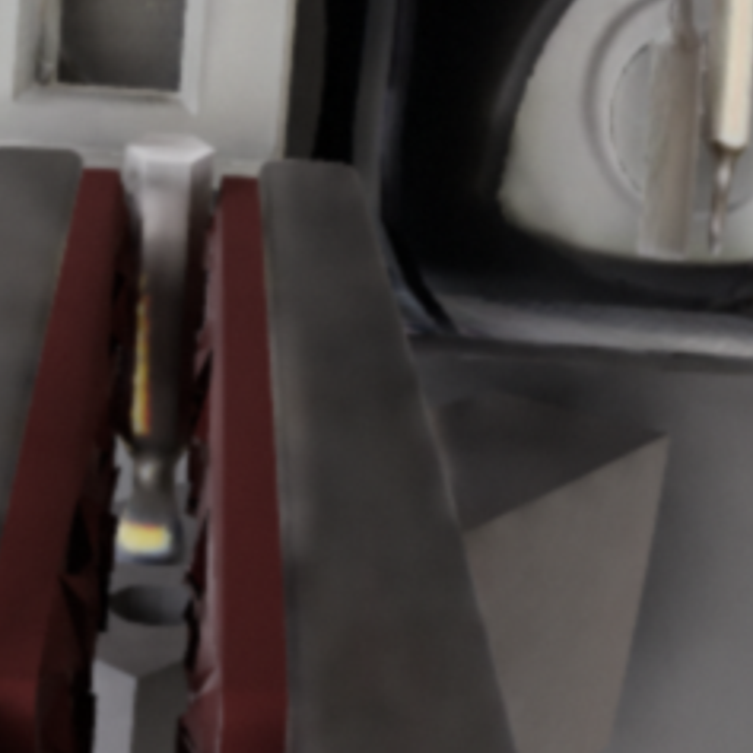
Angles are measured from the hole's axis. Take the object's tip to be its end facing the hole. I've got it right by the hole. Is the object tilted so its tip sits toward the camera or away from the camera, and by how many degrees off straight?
Tip away from the camera, 16.8°
